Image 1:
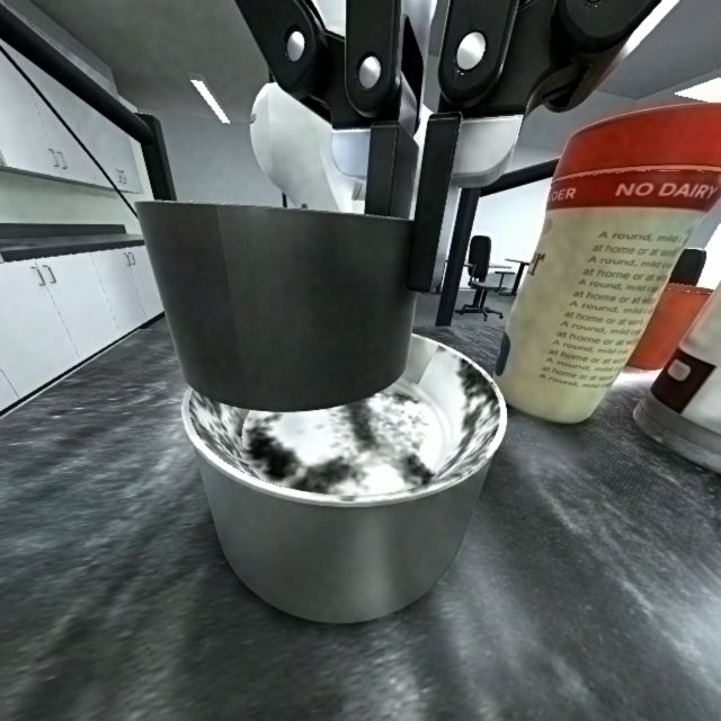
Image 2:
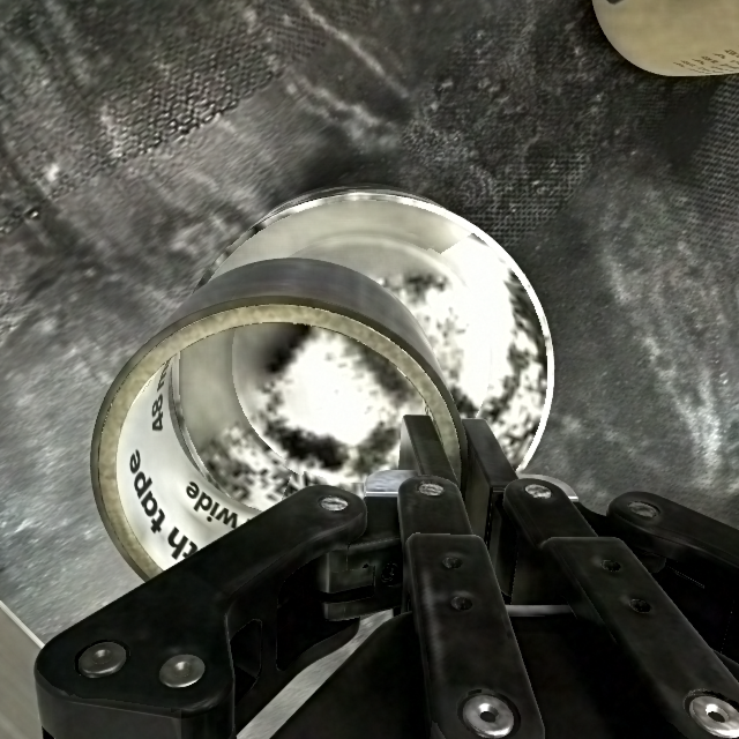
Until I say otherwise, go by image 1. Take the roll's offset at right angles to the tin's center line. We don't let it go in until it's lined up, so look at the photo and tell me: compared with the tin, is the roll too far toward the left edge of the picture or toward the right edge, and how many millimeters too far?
Toward the left edge, 19.3 mm
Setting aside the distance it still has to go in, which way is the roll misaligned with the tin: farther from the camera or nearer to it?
Farther
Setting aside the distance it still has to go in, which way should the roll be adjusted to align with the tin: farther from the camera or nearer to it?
Nearer
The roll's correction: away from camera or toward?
Toward the camera.
